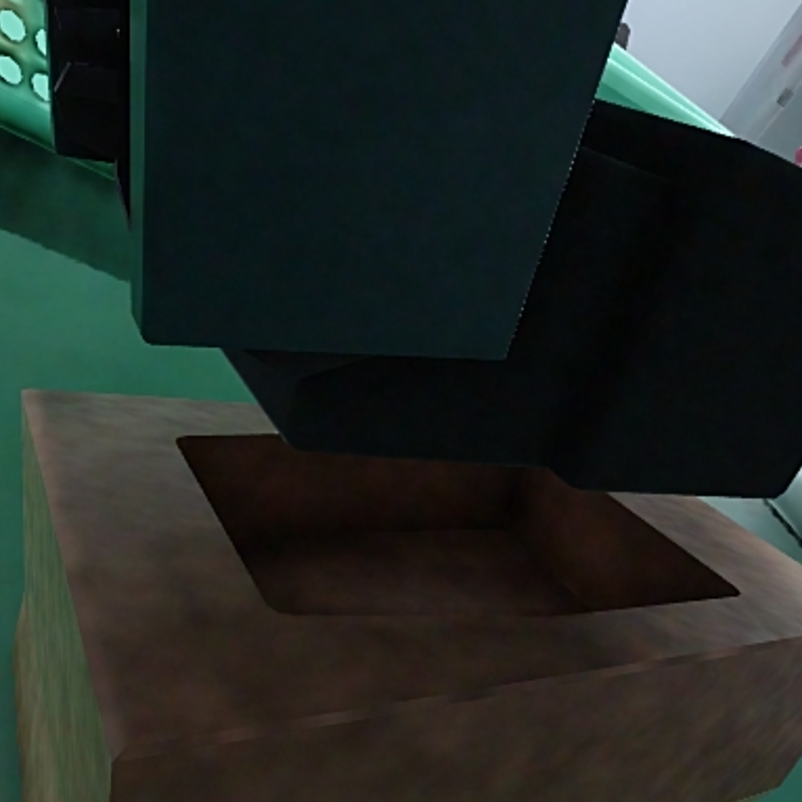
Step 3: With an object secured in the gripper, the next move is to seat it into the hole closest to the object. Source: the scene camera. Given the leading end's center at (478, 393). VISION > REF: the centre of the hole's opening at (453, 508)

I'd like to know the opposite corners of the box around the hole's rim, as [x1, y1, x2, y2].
[177, 432, 722, 616]

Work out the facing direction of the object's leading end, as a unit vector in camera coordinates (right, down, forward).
[-0.30, 0.79, 0.53]

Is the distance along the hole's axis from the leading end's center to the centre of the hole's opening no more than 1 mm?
No

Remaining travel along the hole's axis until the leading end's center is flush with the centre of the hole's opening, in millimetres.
16.4 mm

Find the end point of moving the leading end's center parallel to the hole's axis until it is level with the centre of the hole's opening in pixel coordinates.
(440, 515)

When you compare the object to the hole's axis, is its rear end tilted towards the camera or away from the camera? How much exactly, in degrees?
Towards, 2 deg

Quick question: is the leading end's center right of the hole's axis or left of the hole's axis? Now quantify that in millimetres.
Left, 1.3 mm

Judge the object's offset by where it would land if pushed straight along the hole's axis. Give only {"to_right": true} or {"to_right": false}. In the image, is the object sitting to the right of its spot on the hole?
{"to_right": false}

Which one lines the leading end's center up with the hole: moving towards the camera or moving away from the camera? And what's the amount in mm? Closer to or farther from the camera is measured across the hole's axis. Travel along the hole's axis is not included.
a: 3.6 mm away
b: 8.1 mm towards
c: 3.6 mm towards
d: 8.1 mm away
a

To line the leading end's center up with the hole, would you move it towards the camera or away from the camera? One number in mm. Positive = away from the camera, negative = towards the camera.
+3.6

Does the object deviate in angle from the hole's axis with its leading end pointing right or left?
Left

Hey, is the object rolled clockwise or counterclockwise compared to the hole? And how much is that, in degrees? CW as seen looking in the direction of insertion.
0 deg
